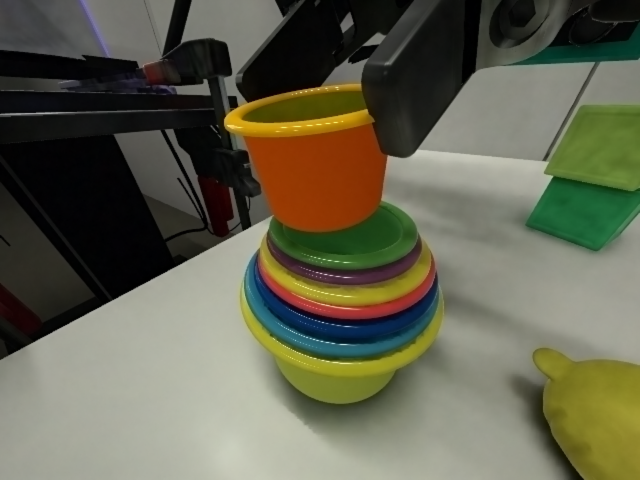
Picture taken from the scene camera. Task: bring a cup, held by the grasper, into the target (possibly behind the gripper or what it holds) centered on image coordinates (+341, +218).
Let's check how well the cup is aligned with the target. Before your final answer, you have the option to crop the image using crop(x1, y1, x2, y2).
crop(170, 10, 480, 320)
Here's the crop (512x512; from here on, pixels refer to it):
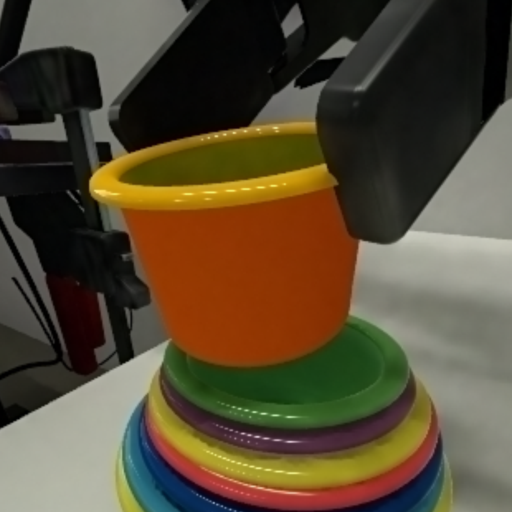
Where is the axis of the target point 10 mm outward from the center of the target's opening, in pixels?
x=286, y=302
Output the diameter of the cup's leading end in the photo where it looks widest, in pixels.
171 px
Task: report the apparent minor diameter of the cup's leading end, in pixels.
93 px
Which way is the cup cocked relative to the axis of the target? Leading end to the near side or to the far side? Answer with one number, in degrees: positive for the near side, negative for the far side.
-9.8
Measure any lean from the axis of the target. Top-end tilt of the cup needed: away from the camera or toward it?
The top end needs tilting 9.8° away from the camera.
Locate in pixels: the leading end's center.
x=256, y=316
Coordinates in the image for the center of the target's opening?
x=283, y=343
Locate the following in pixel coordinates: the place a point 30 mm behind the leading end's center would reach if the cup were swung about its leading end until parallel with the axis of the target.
x=258, y=169
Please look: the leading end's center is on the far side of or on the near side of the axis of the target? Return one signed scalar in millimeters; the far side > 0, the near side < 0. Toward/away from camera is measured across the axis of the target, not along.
4.7
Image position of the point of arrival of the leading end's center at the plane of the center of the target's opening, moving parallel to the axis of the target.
x=256, y=334
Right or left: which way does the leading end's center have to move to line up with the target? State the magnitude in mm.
right, 6.5 mm
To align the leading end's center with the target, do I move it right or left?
right
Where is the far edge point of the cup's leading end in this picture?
x=259, y=277
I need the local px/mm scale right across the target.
4.3
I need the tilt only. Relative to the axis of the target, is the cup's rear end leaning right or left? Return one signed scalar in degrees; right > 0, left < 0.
-5.6
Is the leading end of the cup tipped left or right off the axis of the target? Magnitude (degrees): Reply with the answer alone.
right, 5.6 degrees
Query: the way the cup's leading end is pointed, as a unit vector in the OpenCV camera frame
[0.11, 0.74, 0.67]
